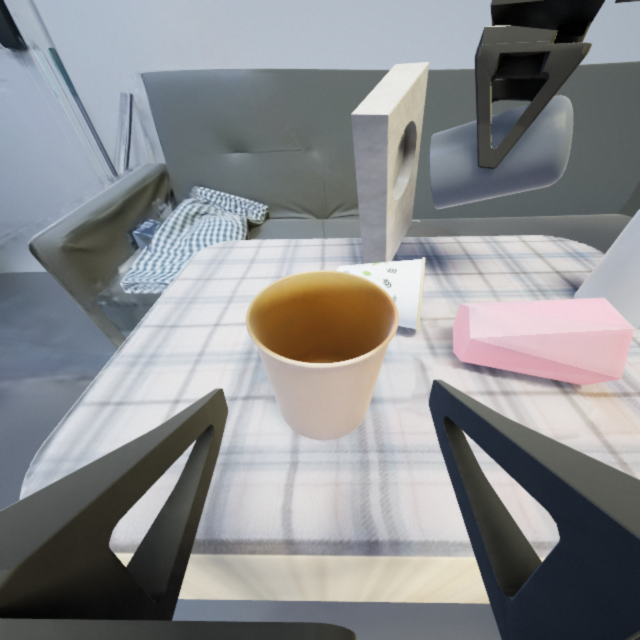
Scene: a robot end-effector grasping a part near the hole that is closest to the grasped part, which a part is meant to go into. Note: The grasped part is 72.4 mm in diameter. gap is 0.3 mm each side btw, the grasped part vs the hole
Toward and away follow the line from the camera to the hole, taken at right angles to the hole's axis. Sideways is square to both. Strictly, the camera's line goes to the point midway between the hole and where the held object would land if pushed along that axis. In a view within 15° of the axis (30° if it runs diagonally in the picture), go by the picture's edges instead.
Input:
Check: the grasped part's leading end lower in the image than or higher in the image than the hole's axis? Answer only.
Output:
Lower
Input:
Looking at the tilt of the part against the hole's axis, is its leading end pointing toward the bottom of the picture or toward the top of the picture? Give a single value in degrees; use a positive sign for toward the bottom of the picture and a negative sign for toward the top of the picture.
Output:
19.0
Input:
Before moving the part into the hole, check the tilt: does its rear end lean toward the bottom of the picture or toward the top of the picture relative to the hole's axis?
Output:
Up
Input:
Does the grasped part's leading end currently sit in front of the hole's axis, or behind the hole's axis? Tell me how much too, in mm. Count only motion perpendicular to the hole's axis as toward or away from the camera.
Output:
Hard to tell from this view: probably between 2.0 mm behind and 19.0 mm behind. I'd look again from closer, or from another side.
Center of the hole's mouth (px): [404, 163]
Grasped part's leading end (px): [436, 173]
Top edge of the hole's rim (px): [413, 121]
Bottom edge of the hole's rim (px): [397, 199]
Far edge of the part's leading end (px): [441, 173]
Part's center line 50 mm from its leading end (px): [491, 159]
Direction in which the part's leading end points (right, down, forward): [-0.84, -0.02, 0.54]
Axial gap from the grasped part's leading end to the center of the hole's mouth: 33.1 mm
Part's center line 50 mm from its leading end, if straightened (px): [487, 178]
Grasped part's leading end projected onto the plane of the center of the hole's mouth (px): [405, 170]
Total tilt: 19.0°
